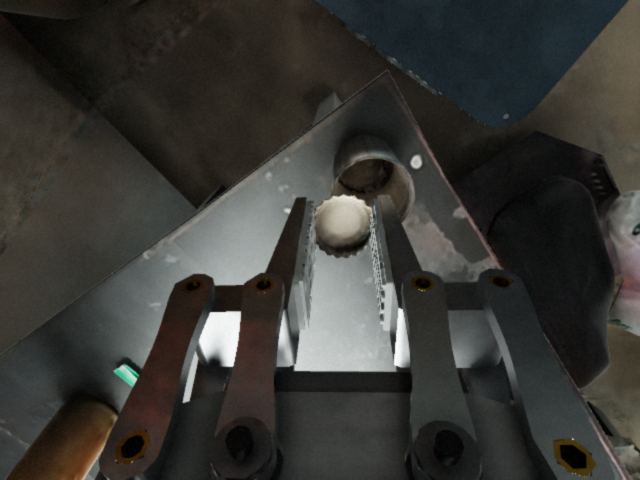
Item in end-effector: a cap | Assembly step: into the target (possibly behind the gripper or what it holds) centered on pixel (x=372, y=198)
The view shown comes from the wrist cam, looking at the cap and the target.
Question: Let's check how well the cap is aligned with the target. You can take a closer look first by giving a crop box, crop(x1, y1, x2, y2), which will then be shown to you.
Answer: crop(260, 100, 500, 340)
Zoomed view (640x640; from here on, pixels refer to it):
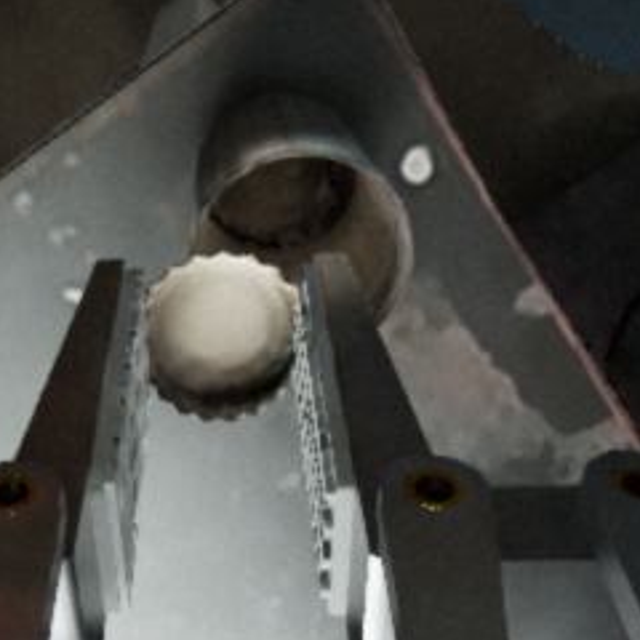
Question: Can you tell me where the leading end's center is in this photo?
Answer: (221, 327)
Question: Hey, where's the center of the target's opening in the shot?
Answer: (299, 261)
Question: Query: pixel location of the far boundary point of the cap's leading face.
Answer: (233, 396)
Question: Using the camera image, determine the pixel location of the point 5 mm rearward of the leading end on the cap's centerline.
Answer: (221, 338)
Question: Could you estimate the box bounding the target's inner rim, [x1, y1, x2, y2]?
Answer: [191, 154, 410, 358]
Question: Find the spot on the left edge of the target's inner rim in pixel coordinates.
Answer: (191, 278)
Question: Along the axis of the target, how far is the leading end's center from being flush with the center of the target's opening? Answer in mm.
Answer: 7.9 mm
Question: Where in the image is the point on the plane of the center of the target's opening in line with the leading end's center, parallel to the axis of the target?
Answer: (220, 308)
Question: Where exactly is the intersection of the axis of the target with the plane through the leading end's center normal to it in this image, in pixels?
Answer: (304, 279)
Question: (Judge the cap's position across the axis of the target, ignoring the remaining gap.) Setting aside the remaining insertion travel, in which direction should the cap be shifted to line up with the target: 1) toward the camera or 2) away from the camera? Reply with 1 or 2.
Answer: 1
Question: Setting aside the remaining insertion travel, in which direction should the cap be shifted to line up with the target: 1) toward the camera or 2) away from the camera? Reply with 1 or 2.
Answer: 1
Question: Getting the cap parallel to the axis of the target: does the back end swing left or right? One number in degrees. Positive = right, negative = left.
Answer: 1
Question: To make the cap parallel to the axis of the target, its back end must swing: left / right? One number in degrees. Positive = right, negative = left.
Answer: 1
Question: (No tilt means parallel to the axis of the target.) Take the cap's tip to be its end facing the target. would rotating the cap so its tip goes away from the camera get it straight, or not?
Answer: no
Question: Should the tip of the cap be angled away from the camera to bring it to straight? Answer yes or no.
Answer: no
